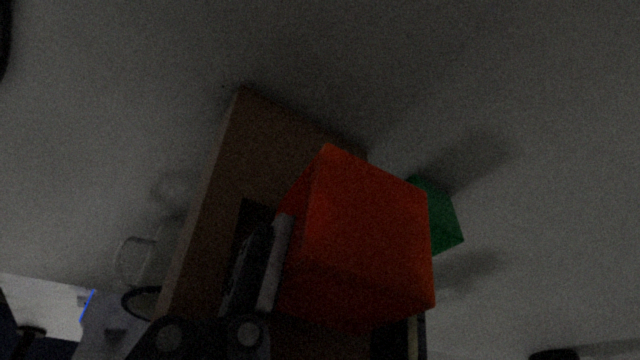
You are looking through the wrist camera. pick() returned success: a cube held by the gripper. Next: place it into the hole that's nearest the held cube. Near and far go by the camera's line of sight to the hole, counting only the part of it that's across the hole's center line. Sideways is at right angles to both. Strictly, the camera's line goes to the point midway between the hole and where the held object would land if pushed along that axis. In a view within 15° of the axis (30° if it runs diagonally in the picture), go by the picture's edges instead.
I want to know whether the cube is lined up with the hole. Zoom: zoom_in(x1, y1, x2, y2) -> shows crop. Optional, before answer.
zoom_in(150, 40, 470, 360)
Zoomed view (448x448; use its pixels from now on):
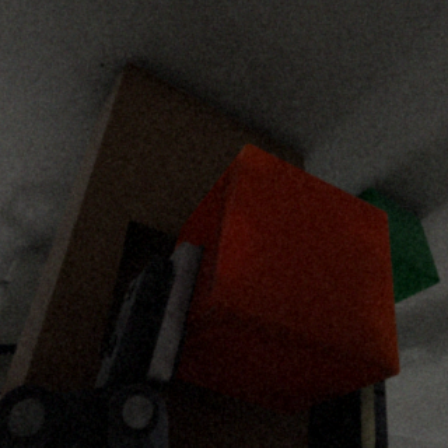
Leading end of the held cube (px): (231, 316)
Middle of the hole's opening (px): (185, 304)
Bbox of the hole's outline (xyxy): [98, 218, 247, 397]
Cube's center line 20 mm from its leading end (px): (261, 292)
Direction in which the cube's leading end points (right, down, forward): [-0.46, 0.53, 0.71]
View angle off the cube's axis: 34°

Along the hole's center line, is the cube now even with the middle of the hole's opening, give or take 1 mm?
No
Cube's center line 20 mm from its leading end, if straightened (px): (267, 289)
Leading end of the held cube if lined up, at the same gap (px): (208, 284)
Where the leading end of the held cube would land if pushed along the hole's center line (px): (206, 333)

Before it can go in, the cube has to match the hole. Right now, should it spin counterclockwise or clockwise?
counterclockwise

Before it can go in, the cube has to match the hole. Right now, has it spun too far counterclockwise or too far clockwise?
clockwise

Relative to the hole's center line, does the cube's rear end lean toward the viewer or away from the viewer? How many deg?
7° toward

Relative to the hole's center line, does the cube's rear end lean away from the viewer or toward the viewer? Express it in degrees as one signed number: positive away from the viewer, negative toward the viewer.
-7
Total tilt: 8°
